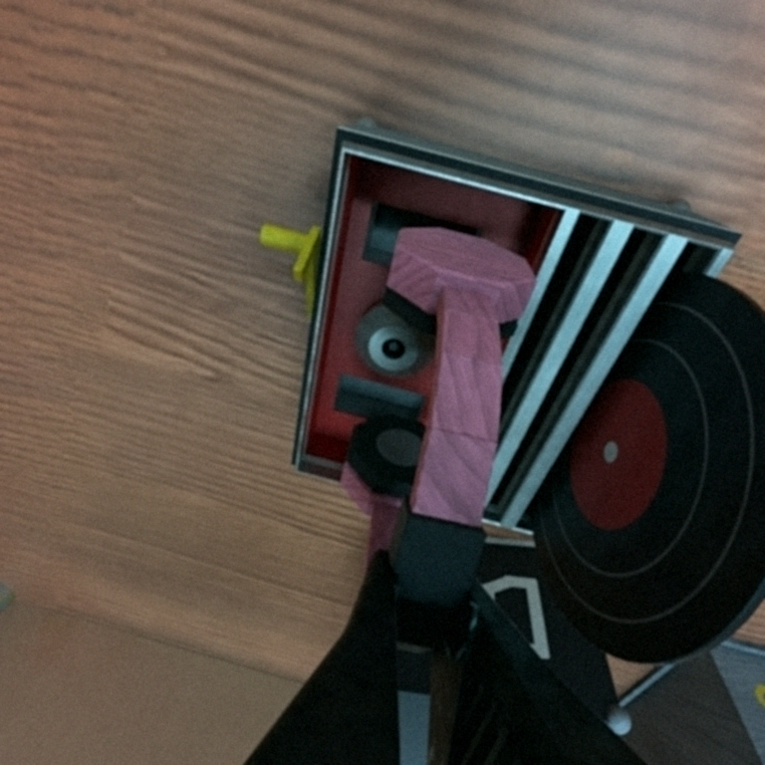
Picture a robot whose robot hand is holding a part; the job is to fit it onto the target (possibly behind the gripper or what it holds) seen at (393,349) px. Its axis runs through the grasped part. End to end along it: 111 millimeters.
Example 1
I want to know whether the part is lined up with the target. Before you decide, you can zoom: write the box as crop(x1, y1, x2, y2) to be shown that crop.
crop(220, 170, 640, 590)
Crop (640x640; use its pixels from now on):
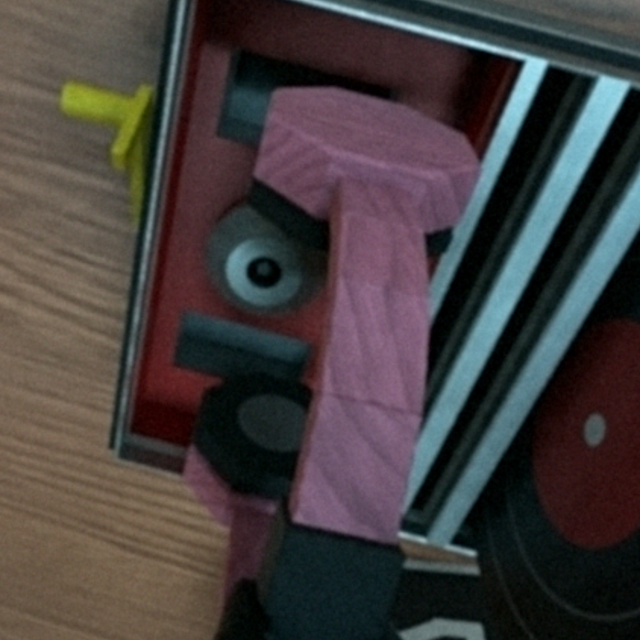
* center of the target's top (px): (263, 272)
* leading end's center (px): (307, 286)
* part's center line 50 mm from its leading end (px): (303, 404)
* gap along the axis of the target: 7.7 mm
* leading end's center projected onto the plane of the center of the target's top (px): (309, 274)
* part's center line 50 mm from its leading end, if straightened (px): (292, 398)
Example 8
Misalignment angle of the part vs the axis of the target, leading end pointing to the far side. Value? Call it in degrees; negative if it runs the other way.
-1.3
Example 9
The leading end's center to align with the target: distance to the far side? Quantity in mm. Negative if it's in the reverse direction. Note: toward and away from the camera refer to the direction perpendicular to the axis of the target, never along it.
2.6
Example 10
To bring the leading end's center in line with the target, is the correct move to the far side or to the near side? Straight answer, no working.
far side
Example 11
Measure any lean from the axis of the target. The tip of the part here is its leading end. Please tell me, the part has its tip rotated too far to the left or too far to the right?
Too far to the left.
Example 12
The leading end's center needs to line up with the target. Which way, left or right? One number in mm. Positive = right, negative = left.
-13.2
